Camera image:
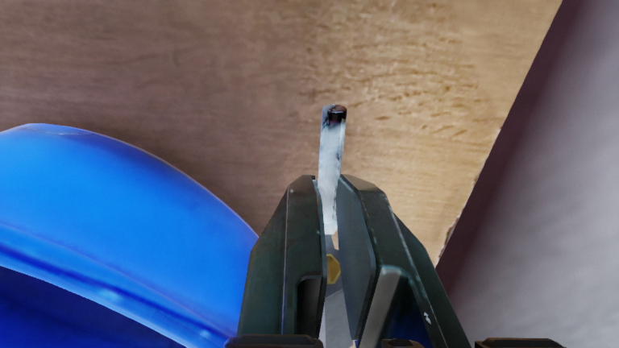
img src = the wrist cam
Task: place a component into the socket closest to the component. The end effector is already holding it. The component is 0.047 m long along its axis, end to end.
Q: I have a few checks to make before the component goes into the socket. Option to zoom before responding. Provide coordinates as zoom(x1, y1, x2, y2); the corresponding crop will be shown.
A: zoom(150, 98, 400, 348)
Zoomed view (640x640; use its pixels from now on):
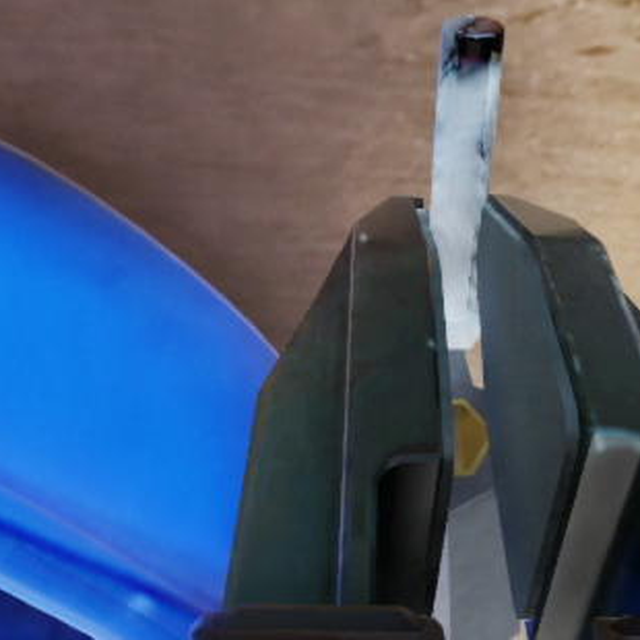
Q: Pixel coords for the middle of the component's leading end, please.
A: (448, 327)
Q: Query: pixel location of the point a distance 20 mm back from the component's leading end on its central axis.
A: (458, 214)
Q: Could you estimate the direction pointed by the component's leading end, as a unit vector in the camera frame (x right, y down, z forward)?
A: [-0.04, 0.85, 0.53]
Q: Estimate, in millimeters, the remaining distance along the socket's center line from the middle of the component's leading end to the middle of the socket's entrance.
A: 22.5 mm
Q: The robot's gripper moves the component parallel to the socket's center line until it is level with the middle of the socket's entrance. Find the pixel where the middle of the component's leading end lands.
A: (451, 434)
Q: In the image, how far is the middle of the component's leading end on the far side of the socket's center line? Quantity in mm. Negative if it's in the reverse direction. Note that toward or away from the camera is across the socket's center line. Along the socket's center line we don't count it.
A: +0.4
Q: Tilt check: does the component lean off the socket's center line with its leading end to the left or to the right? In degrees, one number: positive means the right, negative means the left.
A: -5
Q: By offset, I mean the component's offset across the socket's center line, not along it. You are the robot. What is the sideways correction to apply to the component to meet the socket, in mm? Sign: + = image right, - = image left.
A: -1.6 mm
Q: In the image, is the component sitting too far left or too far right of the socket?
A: Right
